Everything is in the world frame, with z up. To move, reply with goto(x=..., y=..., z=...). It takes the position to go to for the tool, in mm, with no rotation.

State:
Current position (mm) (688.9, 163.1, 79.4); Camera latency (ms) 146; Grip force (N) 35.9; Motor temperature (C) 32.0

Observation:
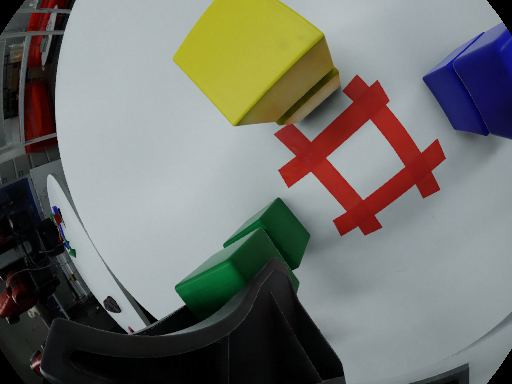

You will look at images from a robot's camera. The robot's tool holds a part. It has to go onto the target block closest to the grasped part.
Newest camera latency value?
146 ms
